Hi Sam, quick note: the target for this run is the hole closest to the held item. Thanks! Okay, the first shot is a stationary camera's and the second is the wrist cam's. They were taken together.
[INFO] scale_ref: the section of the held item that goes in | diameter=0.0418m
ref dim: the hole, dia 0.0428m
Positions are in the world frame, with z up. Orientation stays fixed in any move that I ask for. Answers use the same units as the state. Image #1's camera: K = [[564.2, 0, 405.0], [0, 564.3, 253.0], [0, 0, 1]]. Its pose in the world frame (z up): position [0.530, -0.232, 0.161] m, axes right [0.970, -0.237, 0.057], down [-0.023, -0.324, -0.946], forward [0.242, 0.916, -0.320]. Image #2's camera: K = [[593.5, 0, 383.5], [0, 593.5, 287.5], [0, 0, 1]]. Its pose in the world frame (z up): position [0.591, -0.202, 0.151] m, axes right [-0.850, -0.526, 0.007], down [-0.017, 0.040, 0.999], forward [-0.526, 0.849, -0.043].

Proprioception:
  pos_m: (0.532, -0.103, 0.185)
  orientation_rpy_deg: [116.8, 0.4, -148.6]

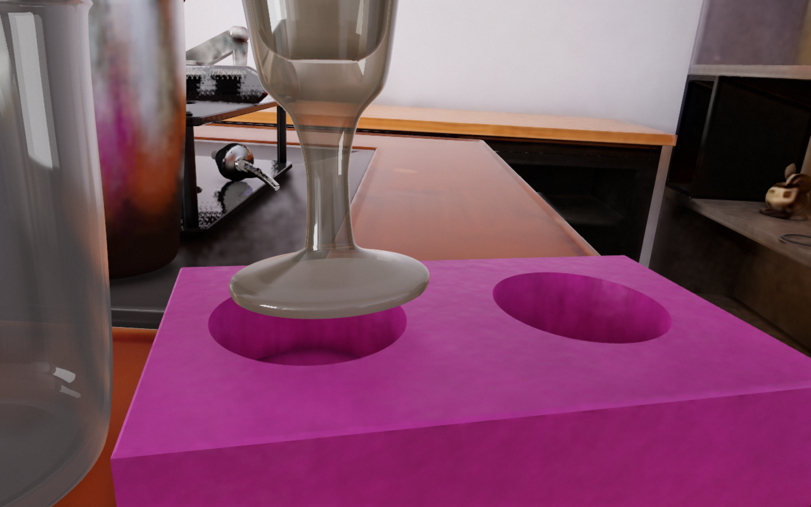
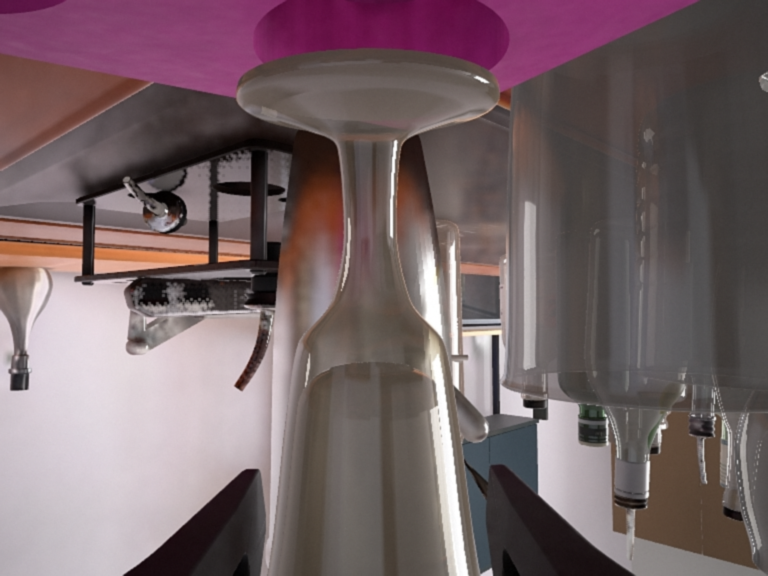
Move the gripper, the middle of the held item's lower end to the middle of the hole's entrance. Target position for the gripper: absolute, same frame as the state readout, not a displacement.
(0.528, -0.100, 0.176)

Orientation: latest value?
[116.8, 0.4, -148.6]
